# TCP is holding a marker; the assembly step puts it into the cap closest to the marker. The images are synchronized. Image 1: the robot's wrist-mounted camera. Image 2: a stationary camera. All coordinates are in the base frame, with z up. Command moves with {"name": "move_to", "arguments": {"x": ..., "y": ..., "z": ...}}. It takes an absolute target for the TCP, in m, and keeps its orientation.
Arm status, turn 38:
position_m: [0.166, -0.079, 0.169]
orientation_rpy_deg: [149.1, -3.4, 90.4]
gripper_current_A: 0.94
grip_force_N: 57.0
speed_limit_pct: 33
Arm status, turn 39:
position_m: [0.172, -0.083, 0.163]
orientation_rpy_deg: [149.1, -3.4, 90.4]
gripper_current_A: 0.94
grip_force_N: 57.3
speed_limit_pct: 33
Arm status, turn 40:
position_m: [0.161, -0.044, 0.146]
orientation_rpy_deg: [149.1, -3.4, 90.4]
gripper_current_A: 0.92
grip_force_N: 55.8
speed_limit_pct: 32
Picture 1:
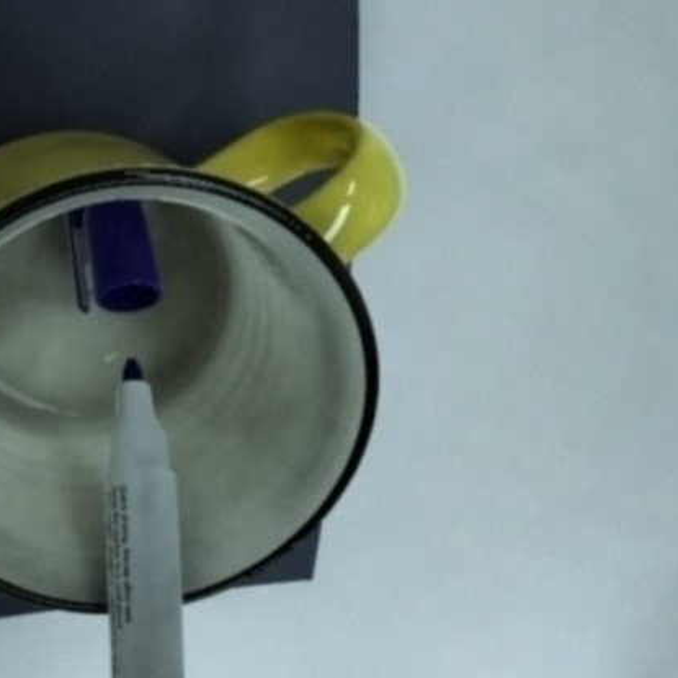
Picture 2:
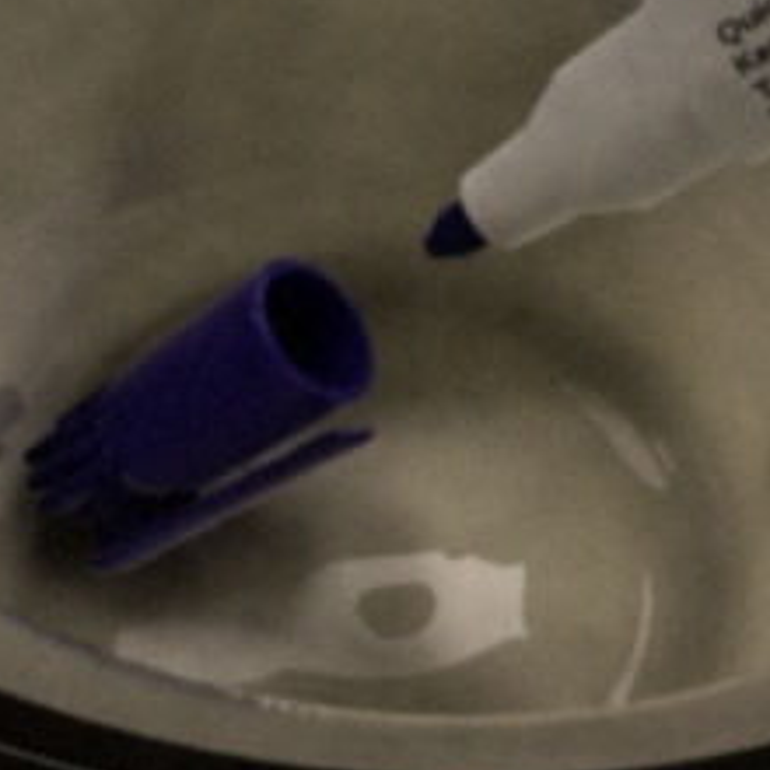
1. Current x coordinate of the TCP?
0.161

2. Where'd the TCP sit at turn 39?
[0.172, -0.083, 0.163]

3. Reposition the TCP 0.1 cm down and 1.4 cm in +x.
{"name": "move_to", "arguments": {"x": 0.175, "y": -0.044, "z": 0.145}}
